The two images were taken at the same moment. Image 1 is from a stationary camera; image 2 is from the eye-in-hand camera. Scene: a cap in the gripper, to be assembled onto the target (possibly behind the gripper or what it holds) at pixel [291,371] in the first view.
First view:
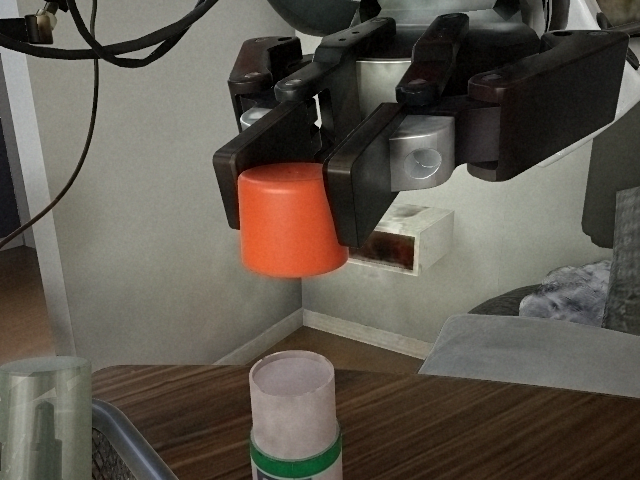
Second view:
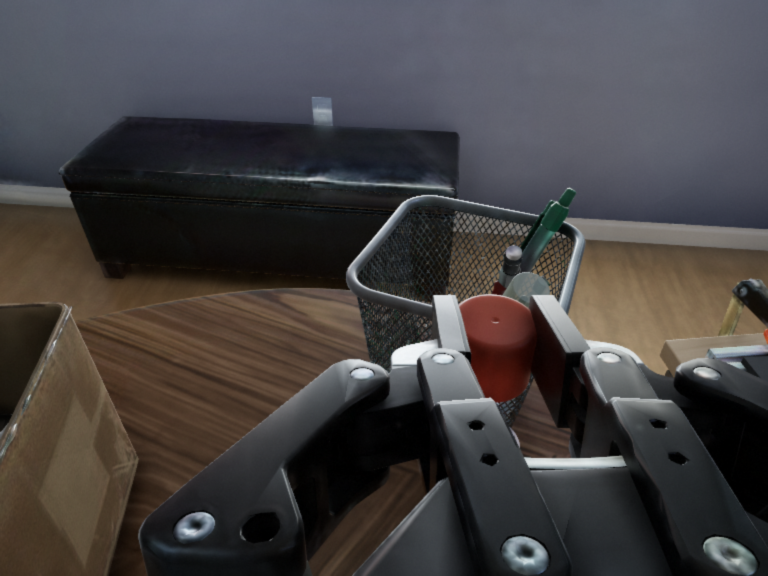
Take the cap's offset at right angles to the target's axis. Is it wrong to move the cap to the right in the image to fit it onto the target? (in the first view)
Yes
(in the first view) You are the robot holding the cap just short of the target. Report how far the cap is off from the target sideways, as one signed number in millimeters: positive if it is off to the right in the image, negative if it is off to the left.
+2.6 mm
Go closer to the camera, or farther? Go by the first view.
Farther.
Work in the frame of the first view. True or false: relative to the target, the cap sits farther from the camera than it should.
False
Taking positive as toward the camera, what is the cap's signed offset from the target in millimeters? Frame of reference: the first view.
+3.4 mm
